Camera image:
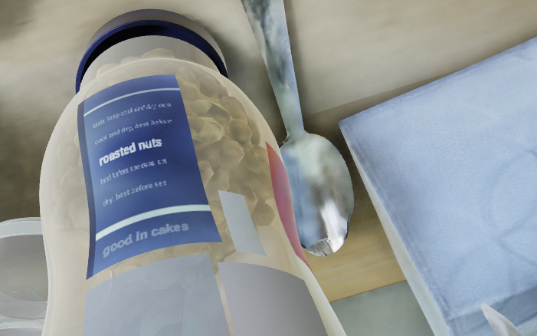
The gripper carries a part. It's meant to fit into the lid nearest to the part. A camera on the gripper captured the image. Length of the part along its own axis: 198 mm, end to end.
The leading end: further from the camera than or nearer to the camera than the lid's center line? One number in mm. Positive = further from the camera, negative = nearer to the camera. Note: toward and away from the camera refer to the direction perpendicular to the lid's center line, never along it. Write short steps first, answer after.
Leading end at (153,101), lid at (154,94)
Gap along the axis ≈ 7.0 mm
Pushed straight in, it lands at (154,93)
Its miss has a component of 0.4 px nearer to the camera
Scale that way ≈ 2.09 px/mm
Offset = 0.4 / 2.09 = 0.2 mm
Answer: -0.2

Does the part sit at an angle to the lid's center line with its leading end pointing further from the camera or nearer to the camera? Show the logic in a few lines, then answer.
Leading end at (153,101)
50 mm back along its center line: (167,175)
If it were straight, that would be at (151,163)
The difference has a component of 12.2 px further from the camera
At about 2.36 px/mm, that's 12.2 / 2.36 = 5.2 mm
Its tail end leans asin(5.2 / 50) = 6° that way, so its leading end points nearer to the camera
Answer: Nearer

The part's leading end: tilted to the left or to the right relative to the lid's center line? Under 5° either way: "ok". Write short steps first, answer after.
Leading end at (153,101)
50 mm back along its center line: (167,175)
If it were straight, that would be at (151,163)
The difference has a component of 16.9 px to the right
At about 2.85 px/mm, that's 16.9 / 2.85 = 5.9 mm
Its tail end leans asin(5.9 / 50) = 7° that way, so its leading end points to the left
Answer: Left

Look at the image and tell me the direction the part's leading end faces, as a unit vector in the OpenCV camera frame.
[-0.24, -0.61, 0.75]
